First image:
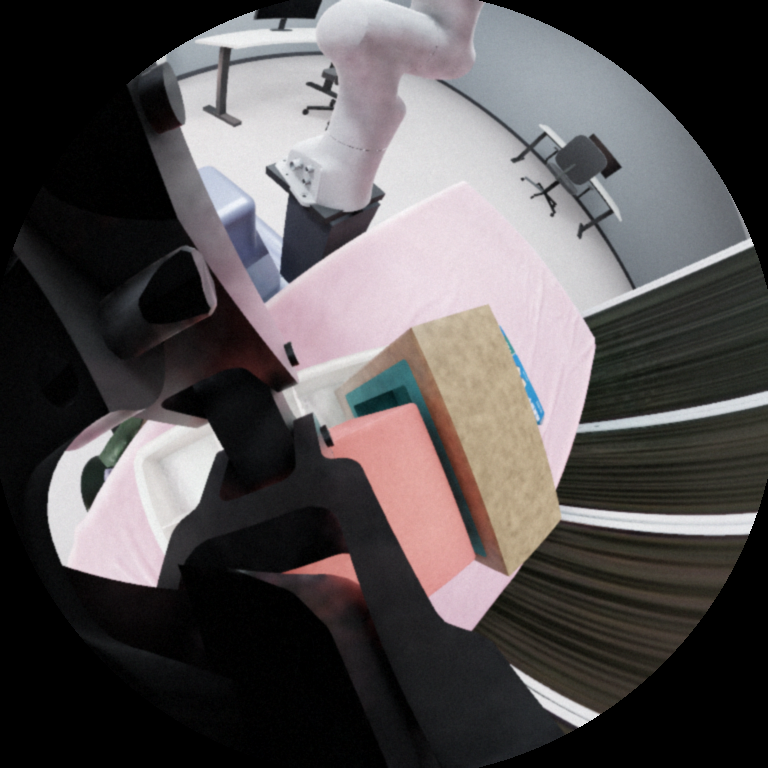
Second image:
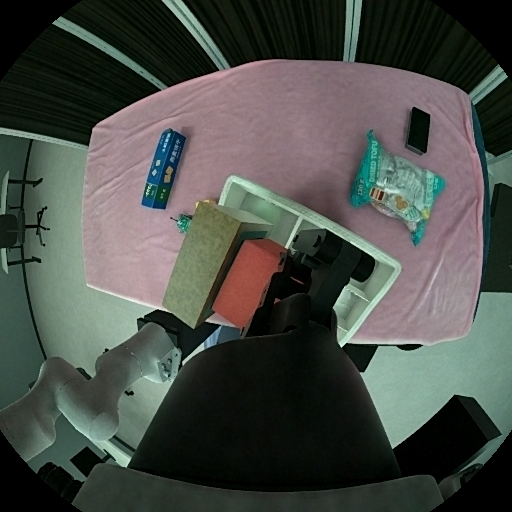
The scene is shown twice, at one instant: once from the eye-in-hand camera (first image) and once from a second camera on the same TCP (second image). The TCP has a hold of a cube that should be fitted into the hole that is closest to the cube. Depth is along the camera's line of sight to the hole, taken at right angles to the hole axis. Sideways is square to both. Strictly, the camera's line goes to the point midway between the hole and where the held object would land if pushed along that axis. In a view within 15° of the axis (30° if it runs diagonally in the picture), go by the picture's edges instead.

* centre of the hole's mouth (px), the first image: (401, 463)
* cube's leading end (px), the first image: (404, 479)
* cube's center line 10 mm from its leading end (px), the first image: (387, 490)
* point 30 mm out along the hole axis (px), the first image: (348, 491)
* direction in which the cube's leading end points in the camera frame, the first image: [0.82, -0.33, 0.47]
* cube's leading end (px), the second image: (242, 270)
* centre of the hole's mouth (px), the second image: (238, 269)
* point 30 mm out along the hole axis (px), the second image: (264, 284)
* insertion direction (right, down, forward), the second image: [-0.86, -0.48, 0.19]
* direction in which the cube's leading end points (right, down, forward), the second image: [-0.83, -0.50, 0.25]
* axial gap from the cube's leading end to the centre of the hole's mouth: 5.5 mm
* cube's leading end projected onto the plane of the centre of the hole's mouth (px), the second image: (237, 267)
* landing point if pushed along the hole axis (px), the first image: (414, 474)
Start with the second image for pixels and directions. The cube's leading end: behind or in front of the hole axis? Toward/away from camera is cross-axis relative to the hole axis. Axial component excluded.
in front
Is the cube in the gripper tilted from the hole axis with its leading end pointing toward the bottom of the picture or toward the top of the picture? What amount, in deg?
2 degrees up
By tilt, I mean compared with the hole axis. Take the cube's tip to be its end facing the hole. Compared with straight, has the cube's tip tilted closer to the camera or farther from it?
Farther from the camera.
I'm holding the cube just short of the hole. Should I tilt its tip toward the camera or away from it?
Toward the camera.
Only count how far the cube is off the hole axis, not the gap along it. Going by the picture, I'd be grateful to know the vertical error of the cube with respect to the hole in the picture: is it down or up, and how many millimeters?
Up, 1.6 mm
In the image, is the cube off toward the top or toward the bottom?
Top
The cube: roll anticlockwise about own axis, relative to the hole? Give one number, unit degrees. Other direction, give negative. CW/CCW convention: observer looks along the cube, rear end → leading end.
0
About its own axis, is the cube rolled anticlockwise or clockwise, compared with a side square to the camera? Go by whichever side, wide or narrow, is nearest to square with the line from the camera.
anticlockwise
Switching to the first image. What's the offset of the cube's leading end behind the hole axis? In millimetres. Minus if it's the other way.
-7.8
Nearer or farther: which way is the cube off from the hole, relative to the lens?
Nearer
